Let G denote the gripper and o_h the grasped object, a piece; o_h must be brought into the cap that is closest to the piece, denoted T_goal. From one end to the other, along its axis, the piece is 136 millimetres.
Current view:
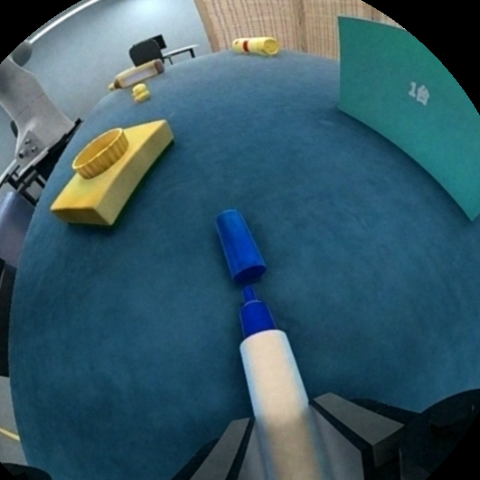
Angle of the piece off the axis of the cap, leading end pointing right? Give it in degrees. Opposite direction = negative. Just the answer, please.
1.6

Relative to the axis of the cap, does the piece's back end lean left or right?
left

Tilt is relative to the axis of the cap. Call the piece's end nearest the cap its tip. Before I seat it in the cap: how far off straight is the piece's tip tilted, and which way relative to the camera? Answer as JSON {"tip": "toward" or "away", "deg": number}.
{"tip": "away", "deg": 19.6}

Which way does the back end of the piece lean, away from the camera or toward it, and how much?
Toward the camera, 19.6 degrees.

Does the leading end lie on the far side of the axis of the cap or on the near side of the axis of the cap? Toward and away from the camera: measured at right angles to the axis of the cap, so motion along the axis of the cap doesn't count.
near side

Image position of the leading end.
(247, 289)

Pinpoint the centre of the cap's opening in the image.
(250, 274)

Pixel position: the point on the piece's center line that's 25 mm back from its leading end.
(265, 349)

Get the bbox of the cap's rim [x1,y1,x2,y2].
[234, 265, 265, 282]

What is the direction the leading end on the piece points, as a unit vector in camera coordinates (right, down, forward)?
[-0.14, -0.65, 0.74]

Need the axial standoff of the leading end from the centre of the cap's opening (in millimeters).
6

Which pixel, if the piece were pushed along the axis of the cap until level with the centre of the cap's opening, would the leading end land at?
(242, 274)

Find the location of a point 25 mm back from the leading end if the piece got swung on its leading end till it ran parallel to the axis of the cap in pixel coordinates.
(269, 353)

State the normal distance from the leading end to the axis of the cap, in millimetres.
4
